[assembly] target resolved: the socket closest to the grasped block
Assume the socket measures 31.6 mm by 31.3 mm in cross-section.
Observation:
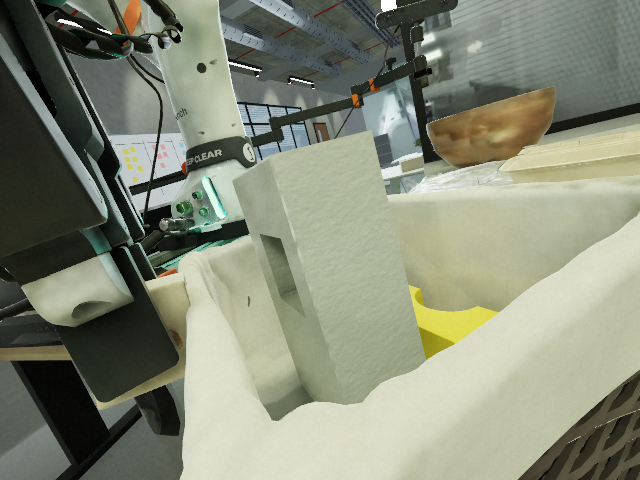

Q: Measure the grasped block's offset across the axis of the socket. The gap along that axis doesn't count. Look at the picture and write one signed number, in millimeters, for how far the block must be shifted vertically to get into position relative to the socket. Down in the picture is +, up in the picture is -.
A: -2.3 mm
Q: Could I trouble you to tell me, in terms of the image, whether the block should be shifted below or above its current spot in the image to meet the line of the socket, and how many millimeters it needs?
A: Above, 2.3 mm
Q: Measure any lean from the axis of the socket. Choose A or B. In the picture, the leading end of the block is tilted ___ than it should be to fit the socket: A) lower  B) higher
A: A
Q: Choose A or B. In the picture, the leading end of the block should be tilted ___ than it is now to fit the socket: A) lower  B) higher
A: B
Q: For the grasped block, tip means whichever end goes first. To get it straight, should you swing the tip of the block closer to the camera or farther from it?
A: closer
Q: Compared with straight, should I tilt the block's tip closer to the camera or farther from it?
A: Closer to the camera.
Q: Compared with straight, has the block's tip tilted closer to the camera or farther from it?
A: Farther from the camera.
